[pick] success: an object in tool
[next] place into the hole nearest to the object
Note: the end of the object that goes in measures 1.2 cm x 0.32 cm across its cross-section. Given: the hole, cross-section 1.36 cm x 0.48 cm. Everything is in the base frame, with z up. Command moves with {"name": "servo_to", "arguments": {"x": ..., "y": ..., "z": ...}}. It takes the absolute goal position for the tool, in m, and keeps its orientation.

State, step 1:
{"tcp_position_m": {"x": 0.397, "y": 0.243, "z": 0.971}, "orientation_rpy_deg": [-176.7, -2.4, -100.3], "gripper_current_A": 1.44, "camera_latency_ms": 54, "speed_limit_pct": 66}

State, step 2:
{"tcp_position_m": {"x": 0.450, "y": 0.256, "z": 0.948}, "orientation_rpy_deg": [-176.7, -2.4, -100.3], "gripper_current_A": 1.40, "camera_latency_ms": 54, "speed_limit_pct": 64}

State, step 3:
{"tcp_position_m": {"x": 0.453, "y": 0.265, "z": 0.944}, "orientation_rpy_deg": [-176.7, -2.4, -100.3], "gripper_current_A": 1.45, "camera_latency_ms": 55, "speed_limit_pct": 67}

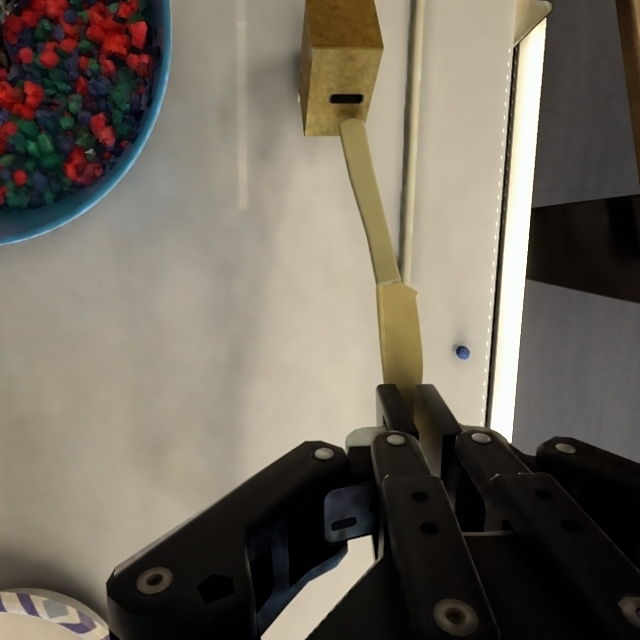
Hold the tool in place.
{"name": "servo_to", "arguments": {"x": 0.453, "y": 0.265, "z": 0.944}}
